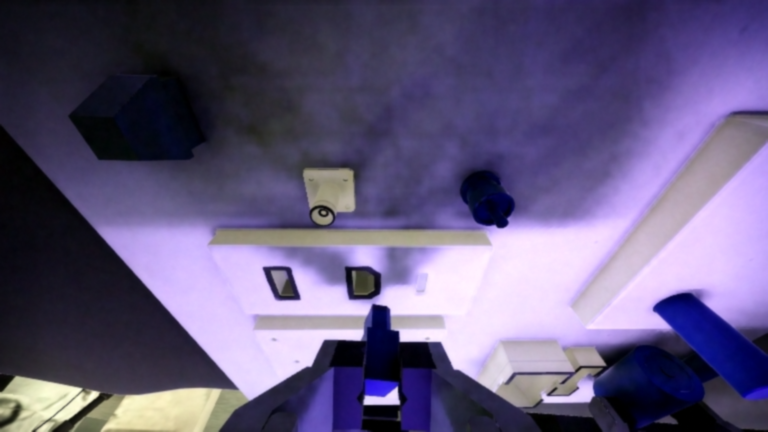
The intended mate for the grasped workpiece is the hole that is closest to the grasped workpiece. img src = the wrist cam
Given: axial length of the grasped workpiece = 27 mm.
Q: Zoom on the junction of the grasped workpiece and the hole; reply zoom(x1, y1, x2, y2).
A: zoom(280, 240, 460, 420)
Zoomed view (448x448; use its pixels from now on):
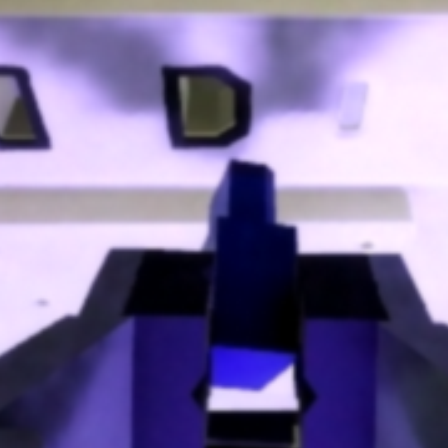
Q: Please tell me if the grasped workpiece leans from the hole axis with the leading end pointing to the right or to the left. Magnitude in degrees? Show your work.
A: Leading end at (242, 185)
20 mm back along its center line: (238, 315)
If it were straight, that would be at (241, 310)
The difference has a component of 2.1 px to the left
At about 6.74 px/mm, that's 2.1 / 6.74 = 0.3 mm
Its back end leans asin(0.3 / 20) = 1° that way, so its leading end points to the right
=> Right, 1°
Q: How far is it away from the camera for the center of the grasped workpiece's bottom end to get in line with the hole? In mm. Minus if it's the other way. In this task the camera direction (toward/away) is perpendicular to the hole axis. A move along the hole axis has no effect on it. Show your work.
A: Leading end at (242, 185), hole at (208, 109)
Gap along the axis ≈ 12.4 mm
Pushed straight in, it lands at (242, 125)
Its miss has a component of 14.5 px further from the camera
Scale that way ≈ 3.33 px/mm
Offset = 14.5 / 3.33 = 4.4 mm
=> -4.4
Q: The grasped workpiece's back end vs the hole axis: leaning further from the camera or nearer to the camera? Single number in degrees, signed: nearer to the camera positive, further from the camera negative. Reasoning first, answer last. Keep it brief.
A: Leading end at (242, 185)
20 mm back along its center line: (238, 315)
If it were straight, that would be at (241, 310)
The difference has a component of 5.8 px further from the camera
At about 2.93 px/mm, that's 5.8 / 2.93 = 2.0 mm
Its back end leans asin(2.0 / 20) = 6° that way, so its leading end points nearer to the camera
=> -6
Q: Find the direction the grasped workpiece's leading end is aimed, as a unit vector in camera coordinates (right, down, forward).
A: [0.01, -0.67, 0.74]
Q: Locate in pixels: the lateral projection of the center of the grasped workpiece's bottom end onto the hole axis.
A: (204, 170)
